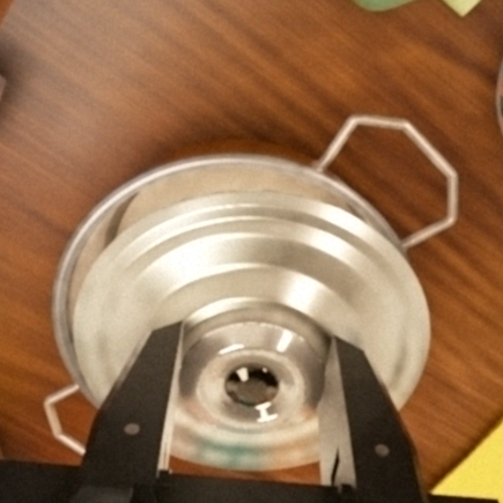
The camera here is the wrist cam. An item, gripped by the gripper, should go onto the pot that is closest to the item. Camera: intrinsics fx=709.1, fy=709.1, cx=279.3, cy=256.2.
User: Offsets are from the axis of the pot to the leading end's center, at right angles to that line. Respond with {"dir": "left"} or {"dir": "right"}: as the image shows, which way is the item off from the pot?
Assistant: {"dir": "right"}

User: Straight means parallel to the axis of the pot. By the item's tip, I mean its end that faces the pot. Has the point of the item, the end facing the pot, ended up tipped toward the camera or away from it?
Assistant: Toward the camera
